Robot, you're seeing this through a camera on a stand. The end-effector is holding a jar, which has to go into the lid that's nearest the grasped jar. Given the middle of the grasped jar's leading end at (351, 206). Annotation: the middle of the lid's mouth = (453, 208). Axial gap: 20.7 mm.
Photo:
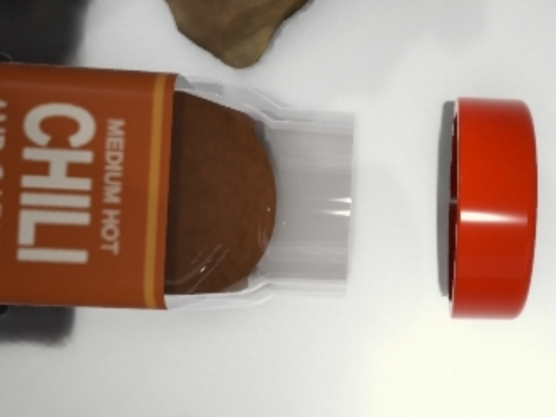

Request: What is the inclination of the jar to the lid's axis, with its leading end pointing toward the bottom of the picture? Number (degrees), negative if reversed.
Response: 1
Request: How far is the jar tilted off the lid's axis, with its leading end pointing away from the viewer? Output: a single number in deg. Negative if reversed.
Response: 6
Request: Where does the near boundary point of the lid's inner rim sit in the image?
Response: (457, 208)
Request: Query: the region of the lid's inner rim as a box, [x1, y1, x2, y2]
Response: [450, 111, 458, 304]
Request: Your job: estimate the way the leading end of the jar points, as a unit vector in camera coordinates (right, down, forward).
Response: [0.99, 0.04, 0.10]
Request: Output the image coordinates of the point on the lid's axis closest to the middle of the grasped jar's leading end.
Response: (350, 205)
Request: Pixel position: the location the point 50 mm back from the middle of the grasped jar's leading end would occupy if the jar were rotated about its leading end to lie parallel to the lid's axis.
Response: (107, 199)
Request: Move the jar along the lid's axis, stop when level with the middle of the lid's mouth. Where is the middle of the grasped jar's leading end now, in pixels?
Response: (453, 209)
